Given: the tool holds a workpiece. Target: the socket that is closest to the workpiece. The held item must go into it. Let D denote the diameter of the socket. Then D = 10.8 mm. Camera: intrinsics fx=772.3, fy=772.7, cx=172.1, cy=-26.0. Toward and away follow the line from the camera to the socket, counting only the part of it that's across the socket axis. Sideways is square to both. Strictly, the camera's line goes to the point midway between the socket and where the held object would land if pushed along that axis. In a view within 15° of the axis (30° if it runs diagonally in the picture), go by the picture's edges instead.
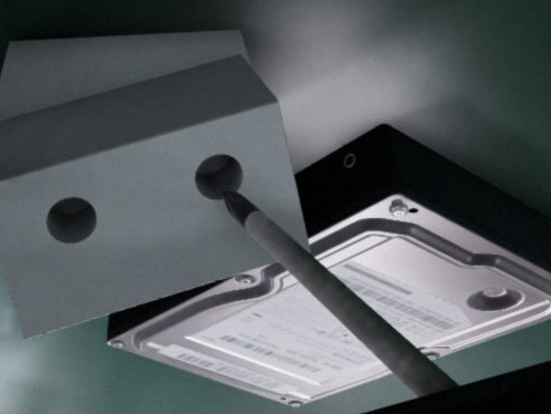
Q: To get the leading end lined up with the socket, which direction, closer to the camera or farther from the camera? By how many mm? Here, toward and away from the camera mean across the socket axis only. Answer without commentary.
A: Closer, 0.4 mm
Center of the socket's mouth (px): [219, 177]
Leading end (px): [224, 194]
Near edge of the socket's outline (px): [209, 156]
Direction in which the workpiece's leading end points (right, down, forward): [-0.37, -0.13, 0.92]
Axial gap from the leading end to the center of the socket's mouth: 6.7 mm
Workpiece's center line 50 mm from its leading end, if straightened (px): [298, 351]
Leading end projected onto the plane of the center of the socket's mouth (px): [218, 179]
